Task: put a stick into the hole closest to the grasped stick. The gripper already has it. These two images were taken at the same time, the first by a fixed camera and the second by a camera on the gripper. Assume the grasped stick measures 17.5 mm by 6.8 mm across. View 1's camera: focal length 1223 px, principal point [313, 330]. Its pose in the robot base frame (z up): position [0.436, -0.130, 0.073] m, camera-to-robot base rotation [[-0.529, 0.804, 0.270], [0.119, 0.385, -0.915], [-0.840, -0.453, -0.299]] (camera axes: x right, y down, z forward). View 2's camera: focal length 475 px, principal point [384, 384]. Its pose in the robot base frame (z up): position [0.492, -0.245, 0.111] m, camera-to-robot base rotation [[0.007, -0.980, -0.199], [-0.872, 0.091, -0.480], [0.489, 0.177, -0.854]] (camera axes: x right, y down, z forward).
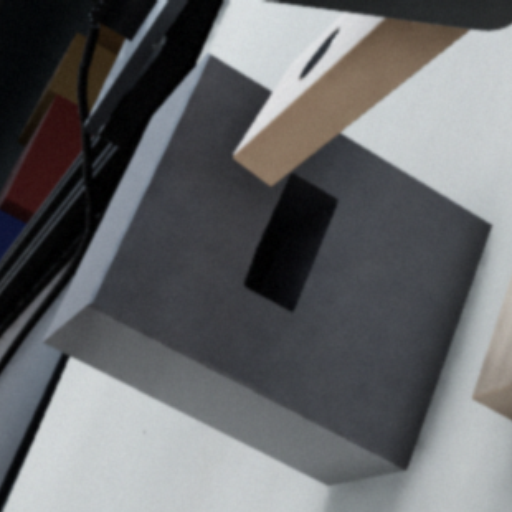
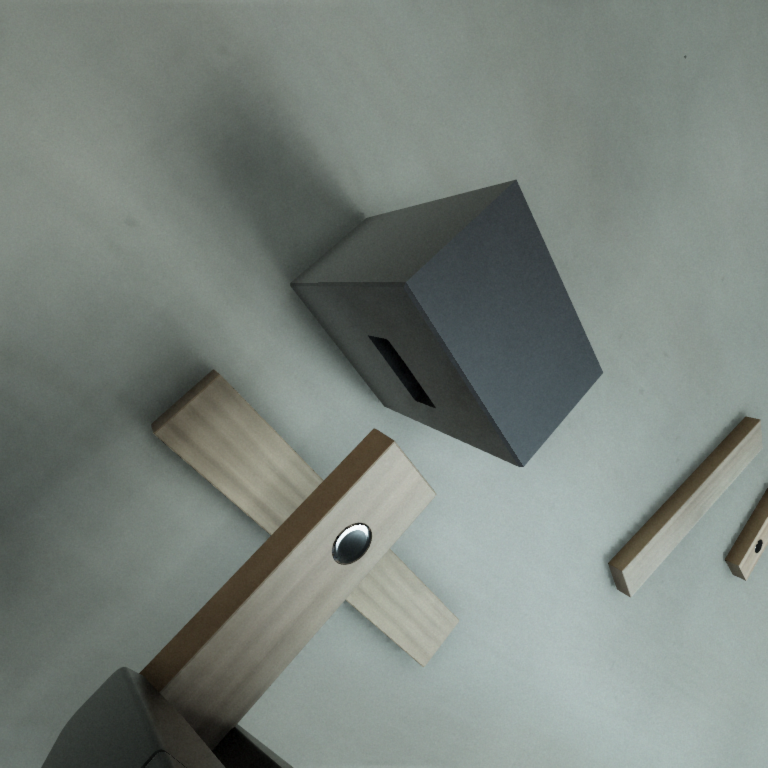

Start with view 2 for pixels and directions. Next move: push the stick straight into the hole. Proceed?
Not yet. Twist the stick 7.6° counterclockwise, as seen from its back end. Move the stick 0.0126 m left and 0.0053 m away from the camera. Then push it straight in.

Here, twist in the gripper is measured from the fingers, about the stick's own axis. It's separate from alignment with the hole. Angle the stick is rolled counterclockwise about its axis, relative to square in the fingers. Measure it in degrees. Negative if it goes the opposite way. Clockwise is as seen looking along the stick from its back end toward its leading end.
-6.7

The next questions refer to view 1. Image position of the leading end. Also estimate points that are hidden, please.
[281, 124]

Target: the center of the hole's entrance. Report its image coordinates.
[291, 241]

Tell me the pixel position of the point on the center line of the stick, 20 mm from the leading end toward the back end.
[350, 63]

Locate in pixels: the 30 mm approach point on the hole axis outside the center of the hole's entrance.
[392, 175]

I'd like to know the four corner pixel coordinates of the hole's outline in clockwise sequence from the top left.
[289, 171], [339, 200], [293, 313], [241, 284]

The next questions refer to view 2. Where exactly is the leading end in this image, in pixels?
[407, 461]

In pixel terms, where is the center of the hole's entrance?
[402, 372]

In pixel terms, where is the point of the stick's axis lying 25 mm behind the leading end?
[310, 567]

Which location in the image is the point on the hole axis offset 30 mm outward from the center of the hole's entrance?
[295, 479]

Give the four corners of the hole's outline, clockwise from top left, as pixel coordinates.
[367, 335], [388, 339], [437, 409], [415, 400]

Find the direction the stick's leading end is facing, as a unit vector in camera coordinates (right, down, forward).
[0.68, -0.69, 0.24]

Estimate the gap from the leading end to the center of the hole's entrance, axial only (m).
0.0135

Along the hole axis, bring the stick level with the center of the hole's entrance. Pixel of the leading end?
[454, 410]

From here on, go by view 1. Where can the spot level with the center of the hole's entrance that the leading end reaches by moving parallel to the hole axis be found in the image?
[243, 157]

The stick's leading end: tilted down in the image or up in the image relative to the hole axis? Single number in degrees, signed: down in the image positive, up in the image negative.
0.8
